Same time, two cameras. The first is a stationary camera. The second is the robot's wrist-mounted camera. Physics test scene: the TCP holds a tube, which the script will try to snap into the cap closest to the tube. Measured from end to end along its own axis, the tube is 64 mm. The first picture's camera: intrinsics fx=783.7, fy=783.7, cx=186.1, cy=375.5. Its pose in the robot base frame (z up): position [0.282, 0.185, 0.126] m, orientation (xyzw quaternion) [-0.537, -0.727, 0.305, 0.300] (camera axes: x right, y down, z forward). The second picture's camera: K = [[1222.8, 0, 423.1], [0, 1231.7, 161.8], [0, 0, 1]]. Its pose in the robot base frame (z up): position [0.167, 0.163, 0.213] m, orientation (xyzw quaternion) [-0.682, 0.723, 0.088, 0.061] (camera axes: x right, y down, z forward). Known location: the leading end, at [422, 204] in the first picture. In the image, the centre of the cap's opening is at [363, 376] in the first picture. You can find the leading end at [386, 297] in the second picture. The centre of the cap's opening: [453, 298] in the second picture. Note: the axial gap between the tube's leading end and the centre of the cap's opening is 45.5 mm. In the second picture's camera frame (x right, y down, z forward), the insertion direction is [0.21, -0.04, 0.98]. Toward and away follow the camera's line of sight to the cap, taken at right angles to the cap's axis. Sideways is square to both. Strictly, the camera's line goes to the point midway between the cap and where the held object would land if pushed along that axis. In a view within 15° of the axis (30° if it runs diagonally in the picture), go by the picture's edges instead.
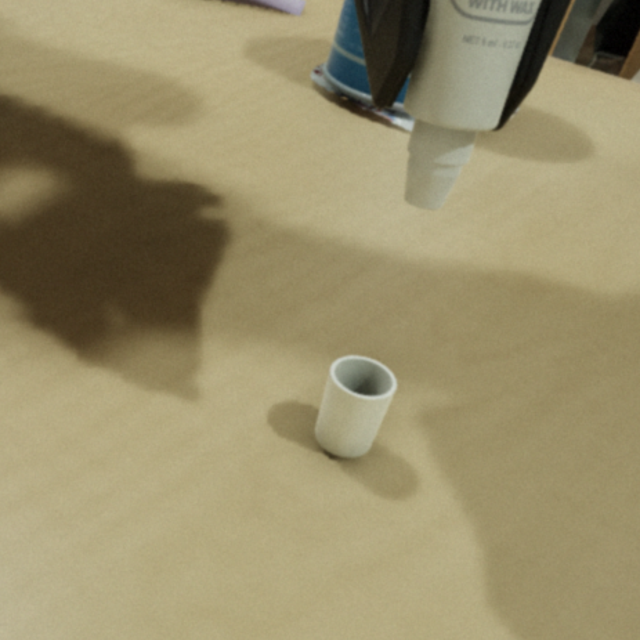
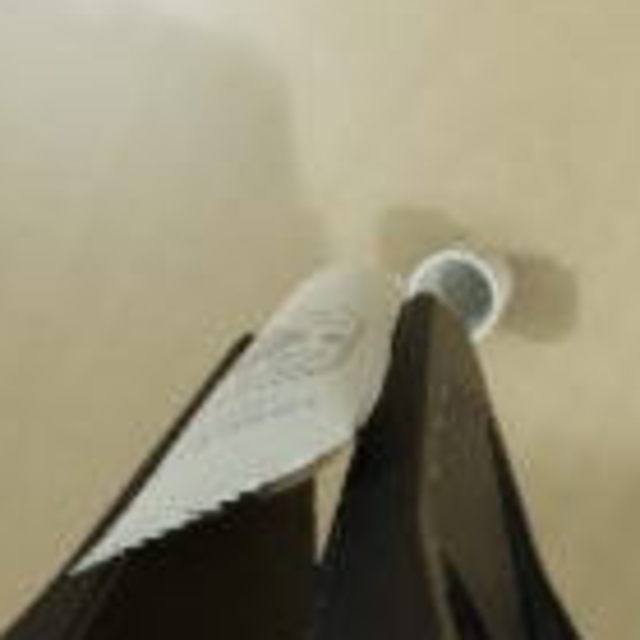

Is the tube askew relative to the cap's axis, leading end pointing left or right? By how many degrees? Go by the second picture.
Left, 1.3 deg
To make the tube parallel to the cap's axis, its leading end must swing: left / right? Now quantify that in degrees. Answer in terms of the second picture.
Right, 1.3 deg
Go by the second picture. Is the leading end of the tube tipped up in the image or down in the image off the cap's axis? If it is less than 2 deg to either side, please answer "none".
Up
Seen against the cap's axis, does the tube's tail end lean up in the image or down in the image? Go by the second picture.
Down
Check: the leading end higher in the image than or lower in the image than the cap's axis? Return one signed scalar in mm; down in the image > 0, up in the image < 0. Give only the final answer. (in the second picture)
-7.0
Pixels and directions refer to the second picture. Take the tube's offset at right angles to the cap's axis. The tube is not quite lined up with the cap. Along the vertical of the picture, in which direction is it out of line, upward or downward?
Upward
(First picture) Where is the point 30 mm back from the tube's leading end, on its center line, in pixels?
[476, 24]
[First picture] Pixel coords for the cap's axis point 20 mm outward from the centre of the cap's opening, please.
[387, 302]
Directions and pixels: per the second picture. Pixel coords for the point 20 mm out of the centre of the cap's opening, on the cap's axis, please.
[428, 319]
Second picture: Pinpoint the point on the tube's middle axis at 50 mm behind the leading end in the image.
[259, 443]
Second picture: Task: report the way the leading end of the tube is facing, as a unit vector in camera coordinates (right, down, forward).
[0.19, -0.14, 0.97]
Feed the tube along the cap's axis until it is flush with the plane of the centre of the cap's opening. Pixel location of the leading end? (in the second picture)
[453, 254]
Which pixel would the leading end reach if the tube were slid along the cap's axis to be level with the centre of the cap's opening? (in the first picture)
[358, 395]
